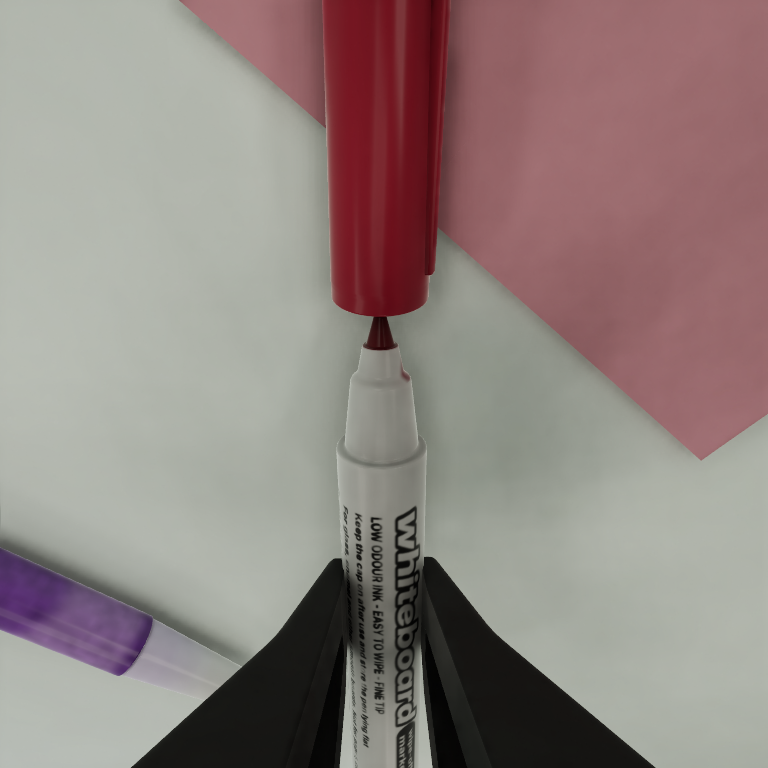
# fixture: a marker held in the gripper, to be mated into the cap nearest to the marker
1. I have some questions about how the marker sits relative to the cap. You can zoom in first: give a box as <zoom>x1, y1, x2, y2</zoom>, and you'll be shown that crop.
<zoom>240, 230, 450, 440</zoom>
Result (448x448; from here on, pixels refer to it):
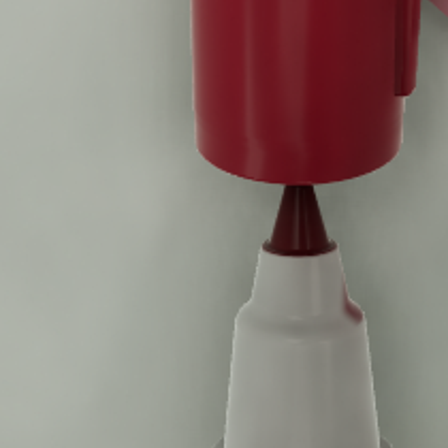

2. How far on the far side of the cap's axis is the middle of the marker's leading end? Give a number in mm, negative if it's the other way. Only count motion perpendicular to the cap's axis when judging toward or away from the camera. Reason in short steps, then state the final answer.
Leading end at (298, 168), cap at (298, 141)
Gap along the axis ≈ 2.2 mm
Pushed straight in, it lands at (298, 141)
Its miss has a component of 0.2 px towards the camera
Scale that way ≈ 5.38 px/mm
Offset = 0.2 / 5.38 = 0.0 mm
=> 0.0

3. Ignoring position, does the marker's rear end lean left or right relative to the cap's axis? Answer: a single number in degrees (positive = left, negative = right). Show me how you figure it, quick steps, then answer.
Leading end at (298, 168)
20 mm back along its center line: (301, 403)
If it were straight, that would be at (298, 380)
The difference has a component of 2.7 px right
At about 11.8 px/mm, that's 2.7 / 11.8 = 0.2 mm
Its rear end leans asin(0.2 / 20) = 1° that way, so its leading end points left
=> -1

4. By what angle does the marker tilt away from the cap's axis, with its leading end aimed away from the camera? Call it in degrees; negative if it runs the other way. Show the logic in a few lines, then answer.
Leading end at (298, 168)
20 mm back along its center line: (301, 403)
If it were straight, that would be at (298, 380)
The difference has a component of 26.6 px towards the camera
At about 7.0 px/mm, that's 26.6 / 7.0 = 3.8 mm
Its rear end leans asin(3.8 / 20) = 11° that way, so its leading end points away from the camera
=> 11
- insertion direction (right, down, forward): [0.01, -0.84, -0.55]
